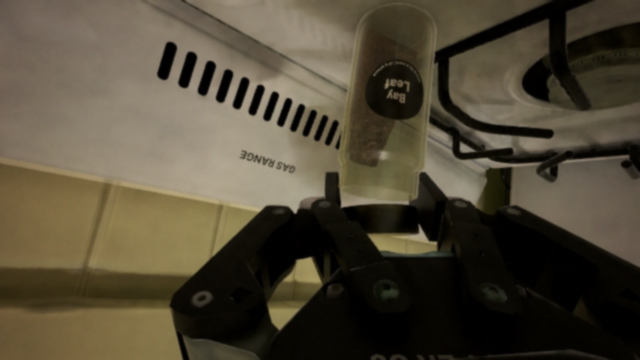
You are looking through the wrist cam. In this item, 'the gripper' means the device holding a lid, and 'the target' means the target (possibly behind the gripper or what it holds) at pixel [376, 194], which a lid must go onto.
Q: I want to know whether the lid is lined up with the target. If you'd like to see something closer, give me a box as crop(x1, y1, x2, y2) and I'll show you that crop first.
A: crop(320, 150, 460, 290)
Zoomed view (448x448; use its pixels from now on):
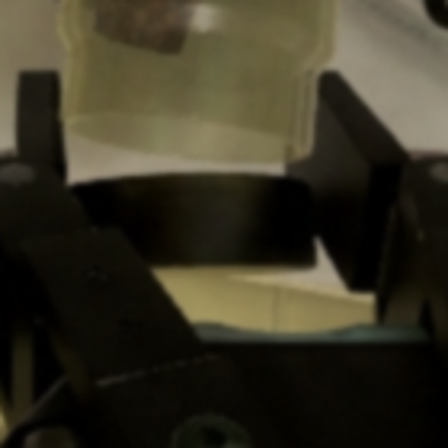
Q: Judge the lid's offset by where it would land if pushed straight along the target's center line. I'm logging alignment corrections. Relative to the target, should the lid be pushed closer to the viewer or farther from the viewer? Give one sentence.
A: It should be pushed closer to the viewer.
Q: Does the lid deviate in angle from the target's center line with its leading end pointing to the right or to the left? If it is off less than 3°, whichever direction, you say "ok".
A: left
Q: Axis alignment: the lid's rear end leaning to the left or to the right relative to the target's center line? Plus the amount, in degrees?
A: right, 10°
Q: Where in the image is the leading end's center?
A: (177, 189)
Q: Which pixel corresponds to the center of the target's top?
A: (181, 141)
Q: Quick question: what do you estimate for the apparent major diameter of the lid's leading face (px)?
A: 260 px
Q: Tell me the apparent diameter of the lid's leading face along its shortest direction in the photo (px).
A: 32 px
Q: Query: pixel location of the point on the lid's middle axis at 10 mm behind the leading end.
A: (180, 248)
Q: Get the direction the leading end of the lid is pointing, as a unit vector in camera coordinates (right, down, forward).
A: [-0.01, -0.97, 0.22]
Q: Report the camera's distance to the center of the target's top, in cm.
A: 14.9 cm
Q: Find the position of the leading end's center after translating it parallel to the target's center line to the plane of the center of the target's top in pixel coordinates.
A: (181, 159)
